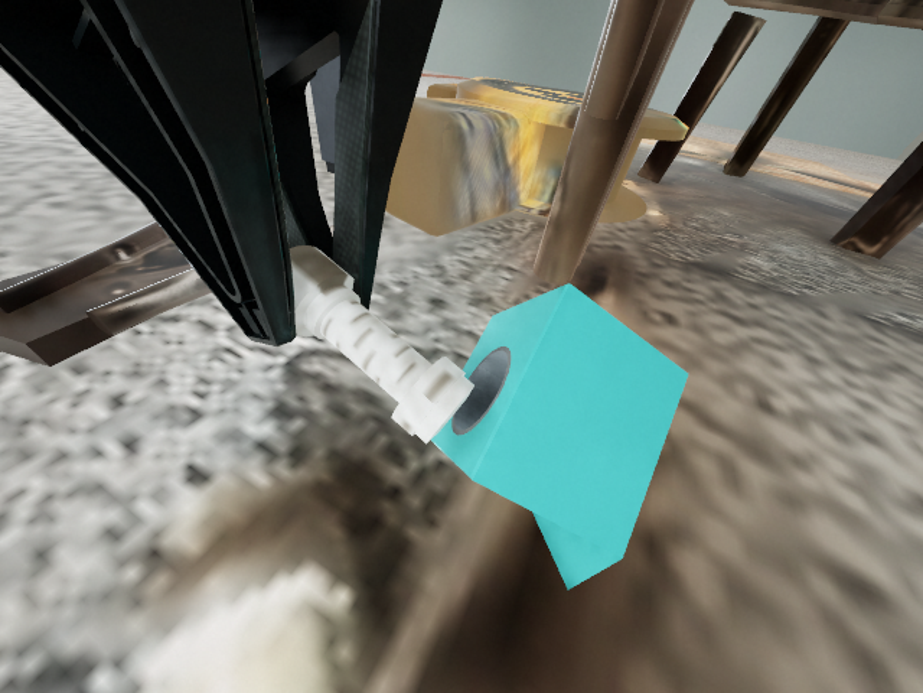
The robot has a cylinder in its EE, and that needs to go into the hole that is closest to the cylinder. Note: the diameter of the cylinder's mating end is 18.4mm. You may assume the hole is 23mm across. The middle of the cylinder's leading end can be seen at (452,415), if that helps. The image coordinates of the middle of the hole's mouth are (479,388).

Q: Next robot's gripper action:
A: Swing the cylinder's rear end 10° down in the image and 19° towards the camera, pivoting on its leading end. Move the cylinder 0.0088 m up in the image and 0.0069 m away from the camera. Then push it straight in.
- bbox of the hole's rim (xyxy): [454, 350, 507, 430]
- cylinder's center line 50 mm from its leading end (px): (299,283)
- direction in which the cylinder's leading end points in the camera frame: [0.77, 0.63, -0.12]
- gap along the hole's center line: 0.0050 m
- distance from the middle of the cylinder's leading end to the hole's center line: 0.0112 m
